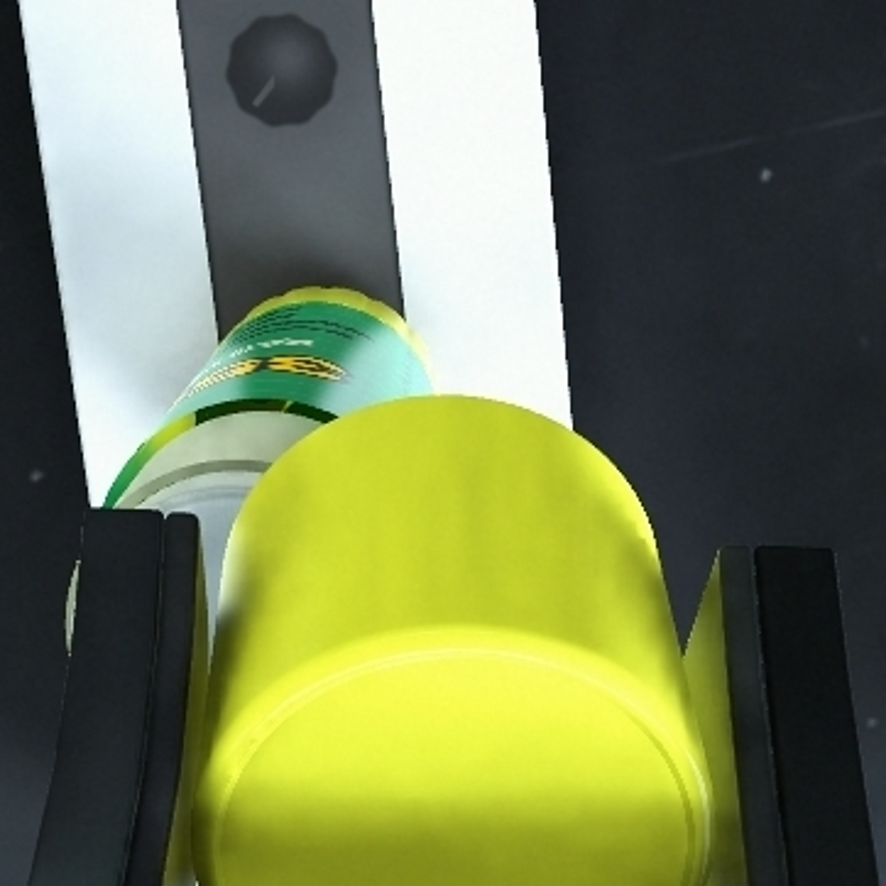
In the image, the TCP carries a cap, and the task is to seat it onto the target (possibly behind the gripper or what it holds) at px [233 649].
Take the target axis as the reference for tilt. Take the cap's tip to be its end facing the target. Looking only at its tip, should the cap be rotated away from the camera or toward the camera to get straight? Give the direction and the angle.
Away from the camera, 15°

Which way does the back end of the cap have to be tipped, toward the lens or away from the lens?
Toward the lens

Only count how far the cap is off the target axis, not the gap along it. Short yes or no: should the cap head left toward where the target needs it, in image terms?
Yes

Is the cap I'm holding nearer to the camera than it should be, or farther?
It's nearer than it should be.

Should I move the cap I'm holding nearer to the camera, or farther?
I should move it farther.

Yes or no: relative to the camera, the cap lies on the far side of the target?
No

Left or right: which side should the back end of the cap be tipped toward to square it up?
Left

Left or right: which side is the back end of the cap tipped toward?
Right

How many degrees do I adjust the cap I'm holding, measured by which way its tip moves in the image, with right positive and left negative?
5°
